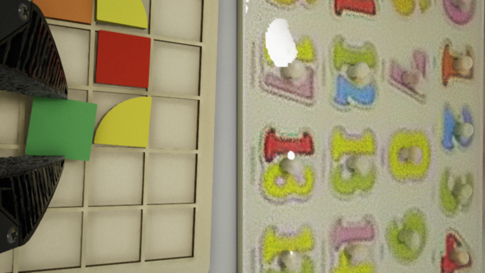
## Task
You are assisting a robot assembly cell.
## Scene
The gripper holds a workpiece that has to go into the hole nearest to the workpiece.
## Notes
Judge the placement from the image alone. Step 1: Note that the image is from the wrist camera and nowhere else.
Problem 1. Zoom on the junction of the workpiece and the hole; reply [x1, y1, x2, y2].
[0, 30, 150, 180]
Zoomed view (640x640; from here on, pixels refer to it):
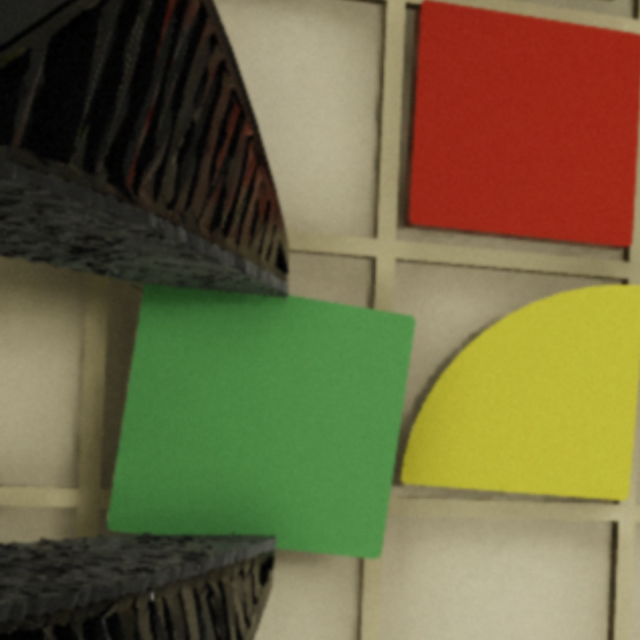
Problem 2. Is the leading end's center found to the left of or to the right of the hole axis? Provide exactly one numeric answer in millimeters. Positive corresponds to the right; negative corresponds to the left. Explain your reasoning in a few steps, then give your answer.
Leading end at [262, 419], hole at [242, 369]
Gap along the axis ≈ 14.9 mm
Pushed straight in, it lands at [252, 420]
Its miss has a component of 9.6 px to the right
Scale that way ≈ 9.57 px/mm
Offset = 9.6 / 9.57 = 1.0 mm
Final answer: 1.0
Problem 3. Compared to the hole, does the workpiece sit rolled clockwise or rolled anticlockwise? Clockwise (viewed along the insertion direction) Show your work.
Across its leading end, its midline runs from [244, 543] to [281, 297]
Matched to the hole, that would run from [256, 543] to [268, 296]
So it's rolled about 6° clockwise
Final answer: clockwise
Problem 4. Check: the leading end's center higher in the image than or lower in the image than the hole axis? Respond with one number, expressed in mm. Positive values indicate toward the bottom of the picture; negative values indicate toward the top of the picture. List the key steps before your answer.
Leading end at [262, 419], hole at [242, 369]
Gap along the axis ≈ 14.9 mm
Pushed straight in, it lands at [252, 420]
Its miss has a component of 51.2 px toward the bottom of the picture
Scale that way ≈ 8.8 px/mm
Offset = 51.2 / 8.8 = 5.8 mm
Final answer: 5.8
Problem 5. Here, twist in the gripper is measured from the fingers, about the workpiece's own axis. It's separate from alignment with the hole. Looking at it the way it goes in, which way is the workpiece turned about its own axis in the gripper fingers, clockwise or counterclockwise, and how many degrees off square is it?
5° clockwise
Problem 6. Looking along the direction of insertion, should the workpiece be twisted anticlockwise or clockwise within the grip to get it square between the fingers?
anticlockwise
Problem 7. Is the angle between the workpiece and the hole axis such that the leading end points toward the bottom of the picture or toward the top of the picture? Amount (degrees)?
0°
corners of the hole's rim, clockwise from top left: [109, 232], [378, 256], [367, 497], [97, 489]
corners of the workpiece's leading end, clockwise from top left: [145, 274], [409, 318], [374, 556], [105, 528]
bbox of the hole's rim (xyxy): [97, 232, 378, 497]
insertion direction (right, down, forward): [-0.46, -0.01, 0.89]
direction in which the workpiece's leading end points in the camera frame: [-0.47, -0.01, 0.88]
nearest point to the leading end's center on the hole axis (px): [252, 365]
